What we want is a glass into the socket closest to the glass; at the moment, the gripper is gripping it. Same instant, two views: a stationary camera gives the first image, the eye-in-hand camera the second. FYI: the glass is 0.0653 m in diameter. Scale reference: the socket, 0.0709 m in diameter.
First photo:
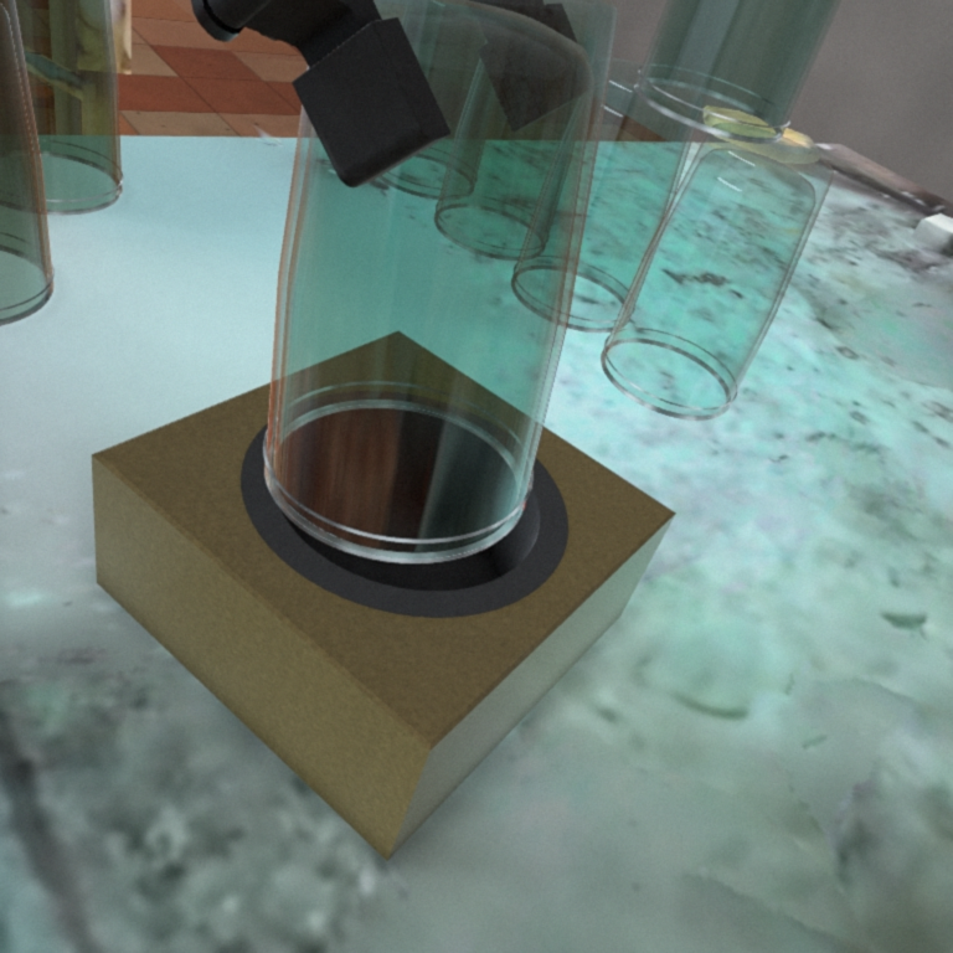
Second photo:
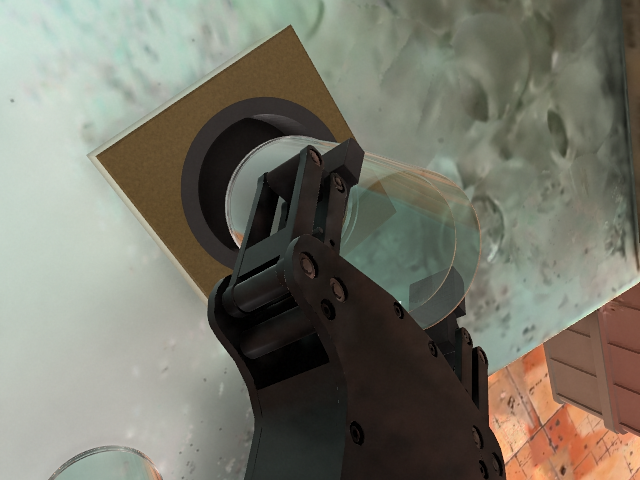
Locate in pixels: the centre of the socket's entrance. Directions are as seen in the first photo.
(411, 489)
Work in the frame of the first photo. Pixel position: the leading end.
(398, 475)
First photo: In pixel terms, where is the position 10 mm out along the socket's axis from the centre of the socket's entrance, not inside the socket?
(418, 460)
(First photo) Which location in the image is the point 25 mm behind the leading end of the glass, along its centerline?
(411, 389)
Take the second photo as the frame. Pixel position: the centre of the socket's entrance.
(270, 188)
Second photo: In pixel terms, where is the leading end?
(290, 204)
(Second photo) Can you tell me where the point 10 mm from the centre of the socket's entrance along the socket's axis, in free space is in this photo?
(277, 189)
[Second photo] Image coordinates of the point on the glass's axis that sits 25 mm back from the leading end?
(310, 212)
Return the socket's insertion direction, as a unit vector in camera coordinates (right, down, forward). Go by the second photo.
[-0.45, -0.14, 0.88]
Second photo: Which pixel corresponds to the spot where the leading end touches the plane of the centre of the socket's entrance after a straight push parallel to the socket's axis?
(282, 202)
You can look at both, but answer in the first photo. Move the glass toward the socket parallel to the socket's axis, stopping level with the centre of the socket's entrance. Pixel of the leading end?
(390, 506)
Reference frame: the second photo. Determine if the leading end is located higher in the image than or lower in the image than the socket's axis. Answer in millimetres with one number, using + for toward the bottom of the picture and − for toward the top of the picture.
5.7
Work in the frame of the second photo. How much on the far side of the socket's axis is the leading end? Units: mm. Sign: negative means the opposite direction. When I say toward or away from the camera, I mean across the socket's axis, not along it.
7.8
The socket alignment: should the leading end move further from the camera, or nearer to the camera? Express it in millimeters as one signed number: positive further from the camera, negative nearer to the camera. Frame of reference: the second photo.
-7.8
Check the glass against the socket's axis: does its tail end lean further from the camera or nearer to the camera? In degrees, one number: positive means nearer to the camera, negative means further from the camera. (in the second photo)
3.6
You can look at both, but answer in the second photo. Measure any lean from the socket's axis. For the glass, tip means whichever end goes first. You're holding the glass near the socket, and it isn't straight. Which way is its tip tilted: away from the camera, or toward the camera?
away
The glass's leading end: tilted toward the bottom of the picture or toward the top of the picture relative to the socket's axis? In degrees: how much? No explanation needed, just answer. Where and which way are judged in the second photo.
3.7° up
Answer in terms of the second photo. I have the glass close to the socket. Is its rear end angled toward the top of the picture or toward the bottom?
Bottom
